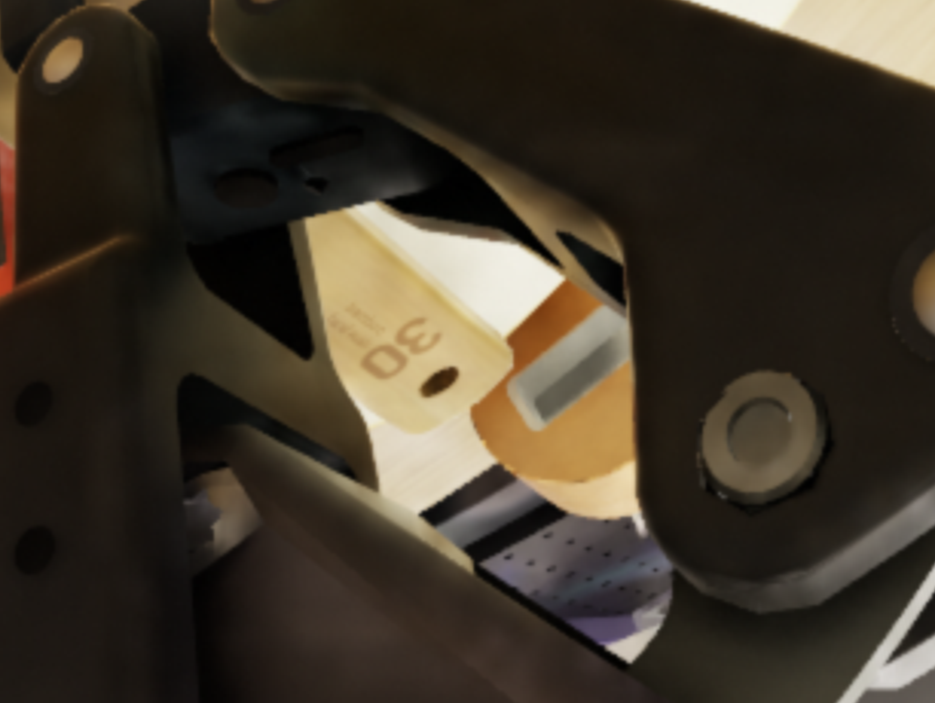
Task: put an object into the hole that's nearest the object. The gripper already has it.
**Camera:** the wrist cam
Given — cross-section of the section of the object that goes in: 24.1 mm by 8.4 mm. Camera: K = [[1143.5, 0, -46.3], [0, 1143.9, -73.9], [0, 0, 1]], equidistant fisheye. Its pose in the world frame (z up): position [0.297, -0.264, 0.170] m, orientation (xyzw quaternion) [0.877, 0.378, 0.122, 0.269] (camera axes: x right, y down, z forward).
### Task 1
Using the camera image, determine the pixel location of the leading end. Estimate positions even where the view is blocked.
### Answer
[465, 392]

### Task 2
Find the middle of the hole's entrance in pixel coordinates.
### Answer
[579, 361]

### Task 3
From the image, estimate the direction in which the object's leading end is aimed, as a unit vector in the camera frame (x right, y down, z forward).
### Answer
[0.68, 0.59, 0.44]

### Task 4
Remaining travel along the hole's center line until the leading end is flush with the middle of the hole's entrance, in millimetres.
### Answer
36.6 mm

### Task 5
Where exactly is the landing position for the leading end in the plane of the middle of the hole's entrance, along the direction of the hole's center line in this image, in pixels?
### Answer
[529, 446]

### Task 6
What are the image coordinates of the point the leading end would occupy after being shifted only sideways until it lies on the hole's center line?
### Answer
[521, 297]

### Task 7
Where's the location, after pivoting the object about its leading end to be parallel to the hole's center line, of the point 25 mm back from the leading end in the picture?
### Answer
[409, 345]

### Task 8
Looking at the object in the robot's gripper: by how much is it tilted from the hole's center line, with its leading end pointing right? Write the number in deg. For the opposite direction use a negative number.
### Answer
0

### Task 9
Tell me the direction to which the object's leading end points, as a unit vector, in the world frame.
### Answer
[1.00, -0.01, -0.02]

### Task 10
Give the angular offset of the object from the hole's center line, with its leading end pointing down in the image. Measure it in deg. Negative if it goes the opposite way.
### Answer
-1

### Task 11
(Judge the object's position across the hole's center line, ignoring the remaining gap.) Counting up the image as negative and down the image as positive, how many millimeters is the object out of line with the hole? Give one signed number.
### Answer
+12.5 mm

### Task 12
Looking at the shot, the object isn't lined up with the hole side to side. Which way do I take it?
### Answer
Right

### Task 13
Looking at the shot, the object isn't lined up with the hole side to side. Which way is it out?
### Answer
Left

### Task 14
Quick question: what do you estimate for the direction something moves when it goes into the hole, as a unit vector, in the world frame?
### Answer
[1.00, 0.00, 0.00]

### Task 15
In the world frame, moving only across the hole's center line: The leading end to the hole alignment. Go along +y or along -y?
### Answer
+y
